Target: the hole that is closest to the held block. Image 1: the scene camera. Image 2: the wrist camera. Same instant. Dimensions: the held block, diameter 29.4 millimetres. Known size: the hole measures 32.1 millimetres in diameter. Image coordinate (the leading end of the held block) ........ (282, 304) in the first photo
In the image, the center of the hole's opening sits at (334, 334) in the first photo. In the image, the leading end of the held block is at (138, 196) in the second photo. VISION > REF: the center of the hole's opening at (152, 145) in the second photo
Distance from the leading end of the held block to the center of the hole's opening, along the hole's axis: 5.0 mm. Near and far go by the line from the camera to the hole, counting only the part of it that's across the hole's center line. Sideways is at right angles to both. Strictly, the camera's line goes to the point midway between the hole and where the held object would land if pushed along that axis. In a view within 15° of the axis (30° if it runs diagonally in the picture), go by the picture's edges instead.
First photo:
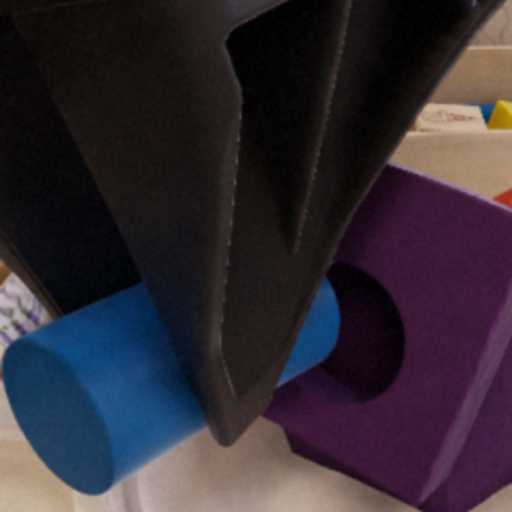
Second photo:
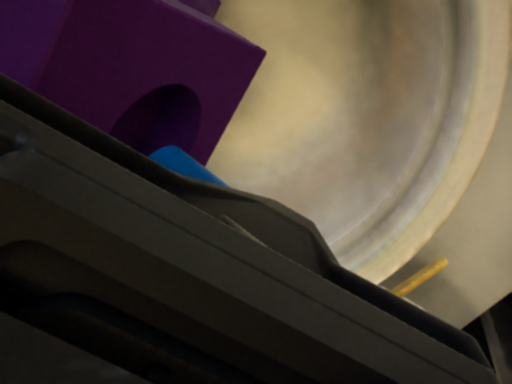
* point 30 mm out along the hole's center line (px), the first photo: (255, 359)
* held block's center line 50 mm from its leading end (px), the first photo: (95, 396)
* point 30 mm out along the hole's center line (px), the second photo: (246, 217)
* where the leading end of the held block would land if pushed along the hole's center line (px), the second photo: (123, 184)
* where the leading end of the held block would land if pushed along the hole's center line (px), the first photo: (294, 301)
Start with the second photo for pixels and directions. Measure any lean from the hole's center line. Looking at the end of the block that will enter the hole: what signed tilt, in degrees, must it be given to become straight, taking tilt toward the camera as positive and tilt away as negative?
-13°
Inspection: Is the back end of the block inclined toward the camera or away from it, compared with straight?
The back end is inclined 13° away from the camera.
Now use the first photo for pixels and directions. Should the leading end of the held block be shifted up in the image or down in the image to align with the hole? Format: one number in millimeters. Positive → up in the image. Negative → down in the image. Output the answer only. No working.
-9.0
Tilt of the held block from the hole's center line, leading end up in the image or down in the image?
up
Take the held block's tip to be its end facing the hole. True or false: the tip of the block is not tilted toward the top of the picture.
False
